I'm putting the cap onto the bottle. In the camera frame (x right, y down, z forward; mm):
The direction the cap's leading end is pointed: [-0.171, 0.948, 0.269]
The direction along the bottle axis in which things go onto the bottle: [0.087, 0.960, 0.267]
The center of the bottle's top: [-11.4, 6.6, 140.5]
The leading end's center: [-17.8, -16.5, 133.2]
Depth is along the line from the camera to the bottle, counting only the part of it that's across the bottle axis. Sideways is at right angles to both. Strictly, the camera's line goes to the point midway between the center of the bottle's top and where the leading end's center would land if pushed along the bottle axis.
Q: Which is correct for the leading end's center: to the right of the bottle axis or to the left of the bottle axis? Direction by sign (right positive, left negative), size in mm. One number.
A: -4
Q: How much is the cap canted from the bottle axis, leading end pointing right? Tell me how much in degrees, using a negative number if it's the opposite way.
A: -15
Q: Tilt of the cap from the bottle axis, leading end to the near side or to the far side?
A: Far side
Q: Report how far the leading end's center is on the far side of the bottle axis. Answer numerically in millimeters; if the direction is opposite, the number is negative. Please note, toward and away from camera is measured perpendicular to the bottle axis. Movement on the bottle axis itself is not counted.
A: 0
